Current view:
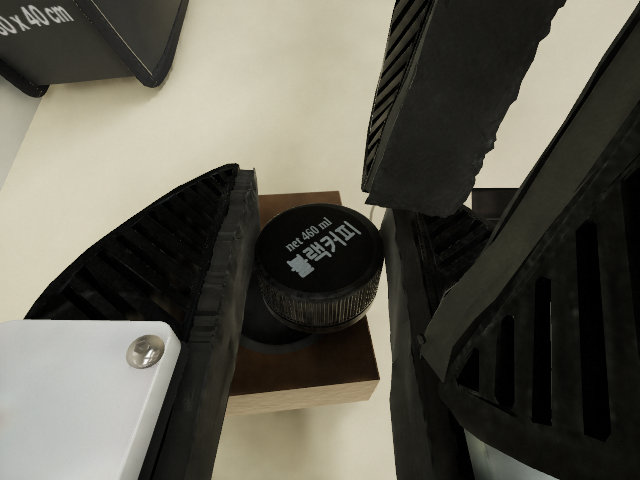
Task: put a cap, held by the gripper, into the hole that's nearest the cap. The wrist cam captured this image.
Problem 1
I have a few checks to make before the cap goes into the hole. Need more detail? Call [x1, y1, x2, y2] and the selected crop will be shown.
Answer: [160, 100, 510, 450]
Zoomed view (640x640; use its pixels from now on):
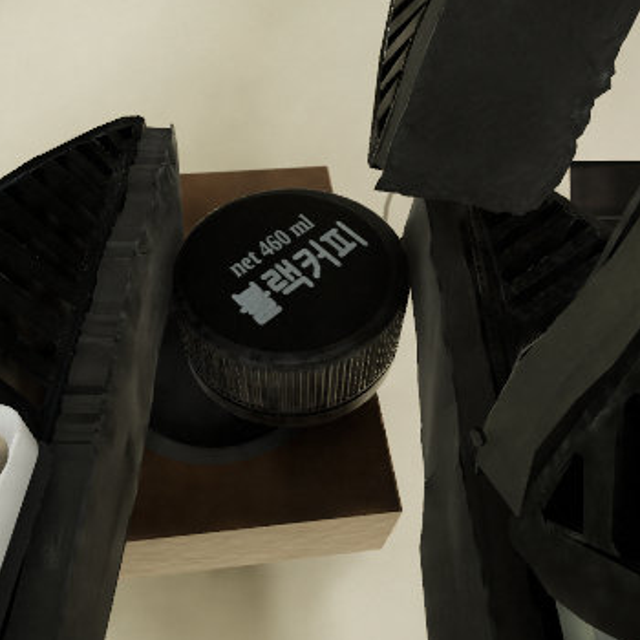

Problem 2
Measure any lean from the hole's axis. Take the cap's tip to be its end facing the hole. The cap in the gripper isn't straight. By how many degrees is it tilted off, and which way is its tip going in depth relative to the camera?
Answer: 4°, tip toward the camera

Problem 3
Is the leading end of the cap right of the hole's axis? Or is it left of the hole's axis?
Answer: Right

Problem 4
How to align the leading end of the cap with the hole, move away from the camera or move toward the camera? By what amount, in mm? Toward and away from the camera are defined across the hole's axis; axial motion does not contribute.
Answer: Away, 1.3 mm
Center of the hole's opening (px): (222, 347)
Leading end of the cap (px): (292, 331)
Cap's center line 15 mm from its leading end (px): (292, 280)
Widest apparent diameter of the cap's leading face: 212 px
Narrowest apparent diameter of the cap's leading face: 172 px
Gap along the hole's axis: 7.2 mm
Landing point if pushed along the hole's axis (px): (290, 351)
